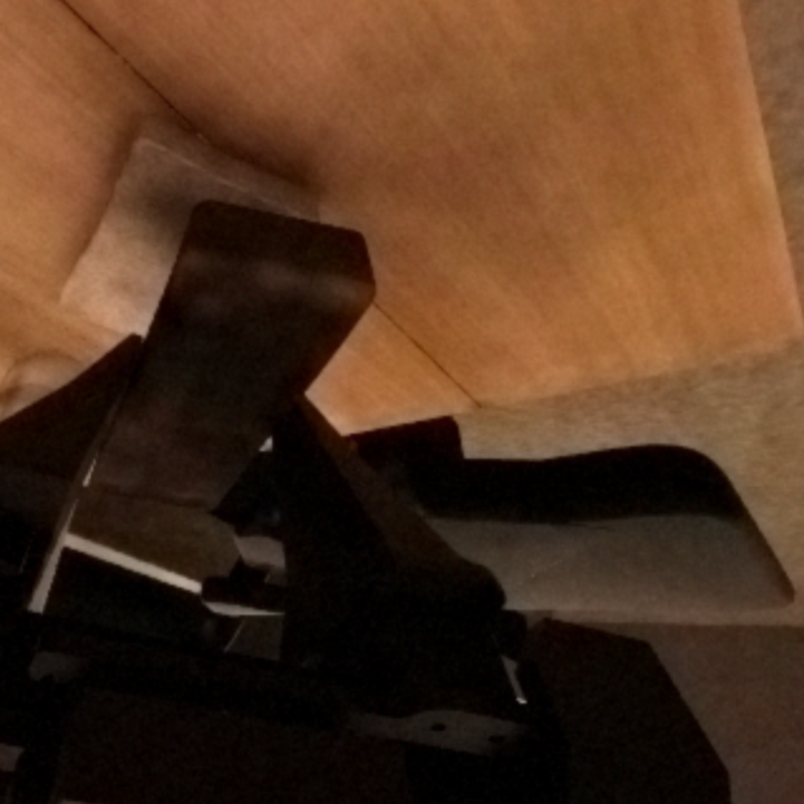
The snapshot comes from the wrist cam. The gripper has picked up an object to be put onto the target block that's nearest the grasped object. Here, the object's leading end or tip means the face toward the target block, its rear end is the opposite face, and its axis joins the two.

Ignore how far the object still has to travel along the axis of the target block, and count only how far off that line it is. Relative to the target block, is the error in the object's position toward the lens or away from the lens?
Toward the lens

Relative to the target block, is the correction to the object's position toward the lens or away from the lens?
Away from the lens

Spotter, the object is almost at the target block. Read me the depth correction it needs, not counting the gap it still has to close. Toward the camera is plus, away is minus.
-6.0 mm

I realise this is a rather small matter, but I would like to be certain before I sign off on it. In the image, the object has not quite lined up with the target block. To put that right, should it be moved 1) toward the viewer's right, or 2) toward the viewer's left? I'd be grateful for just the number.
2

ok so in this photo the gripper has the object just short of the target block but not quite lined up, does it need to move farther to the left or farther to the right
farther to the left

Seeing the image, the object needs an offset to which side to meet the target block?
The left

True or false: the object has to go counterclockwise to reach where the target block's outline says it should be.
False.

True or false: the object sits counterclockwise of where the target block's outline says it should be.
True.

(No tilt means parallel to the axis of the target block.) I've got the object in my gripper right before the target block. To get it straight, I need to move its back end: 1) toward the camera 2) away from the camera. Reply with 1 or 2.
2
